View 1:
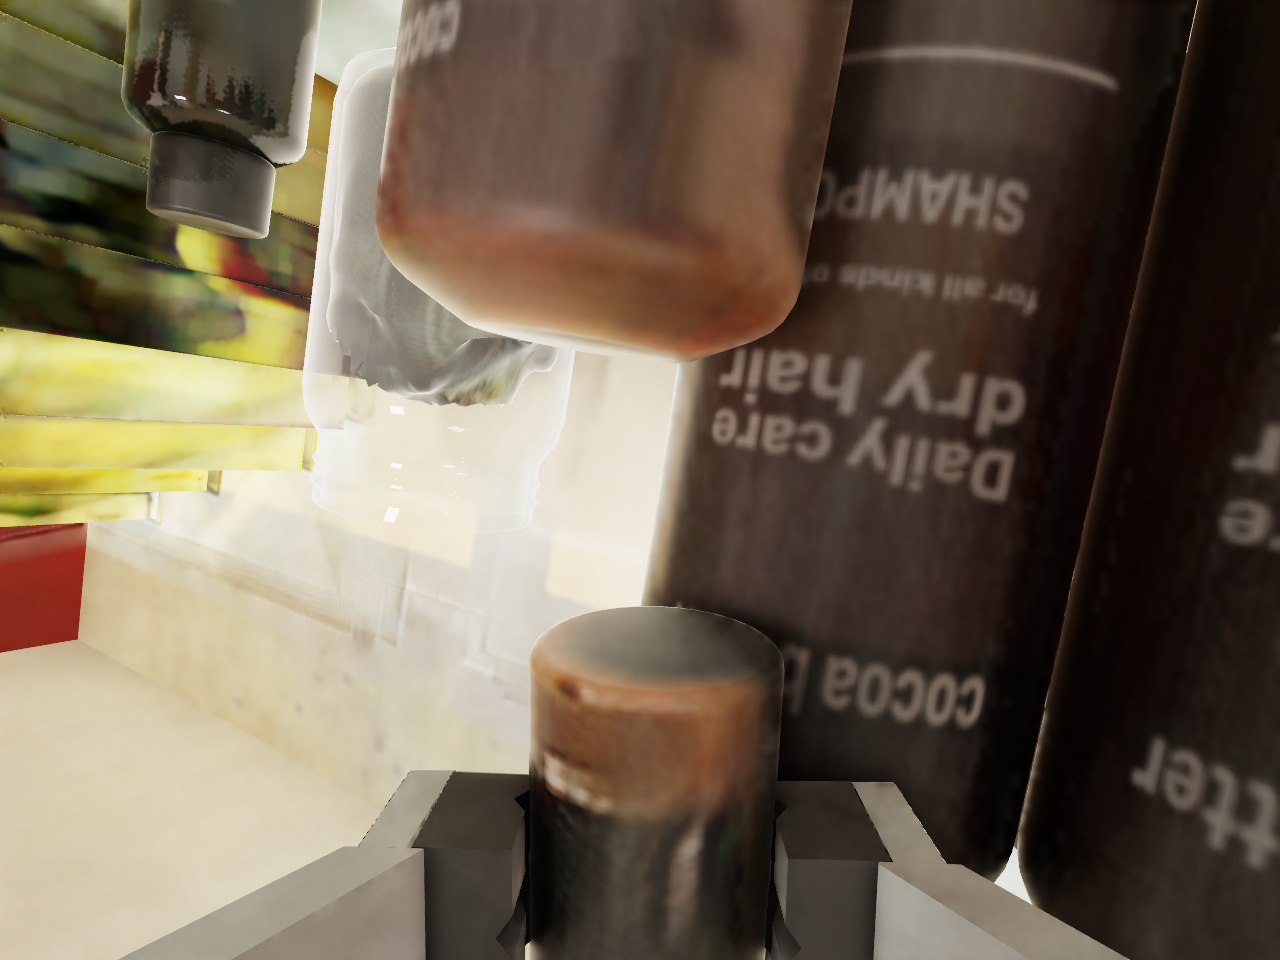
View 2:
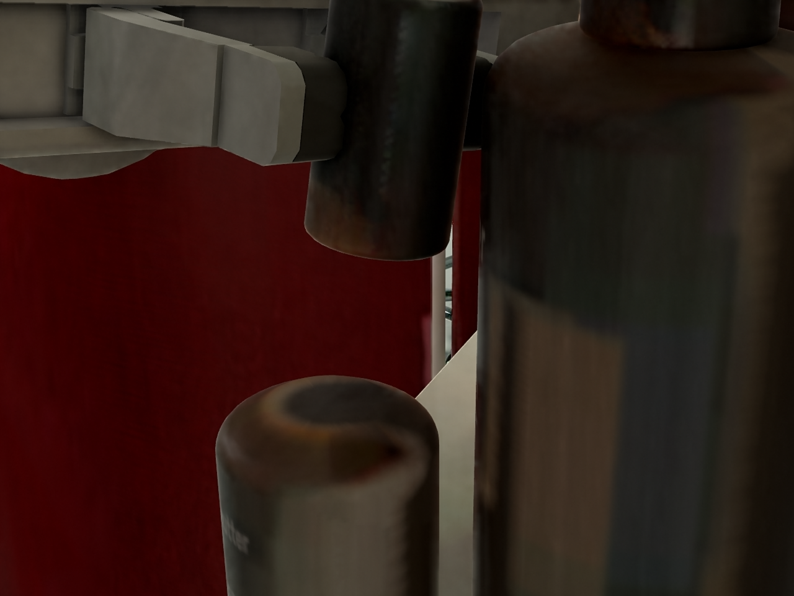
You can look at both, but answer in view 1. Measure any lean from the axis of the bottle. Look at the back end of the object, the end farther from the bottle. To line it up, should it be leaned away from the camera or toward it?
Toward it

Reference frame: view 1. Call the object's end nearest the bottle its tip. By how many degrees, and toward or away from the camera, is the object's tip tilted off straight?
3 degrees, toward the camera.

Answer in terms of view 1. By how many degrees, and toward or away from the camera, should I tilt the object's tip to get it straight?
3 degrees, away from the camera.

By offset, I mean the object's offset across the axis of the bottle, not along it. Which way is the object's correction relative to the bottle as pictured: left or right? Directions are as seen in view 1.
Left

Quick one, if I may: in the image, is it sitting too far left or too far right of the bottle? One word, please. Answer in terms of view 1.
right

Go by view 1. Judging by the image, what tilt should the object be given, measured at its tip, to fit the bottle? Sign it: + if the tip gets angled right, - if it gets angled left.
7°

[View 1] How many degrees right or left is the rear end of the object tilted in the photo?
7° right.

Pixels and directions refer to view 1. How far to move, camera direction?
0.9 mm away from the camera.

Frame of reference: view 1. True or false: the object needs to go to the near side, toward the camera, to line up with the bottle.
False
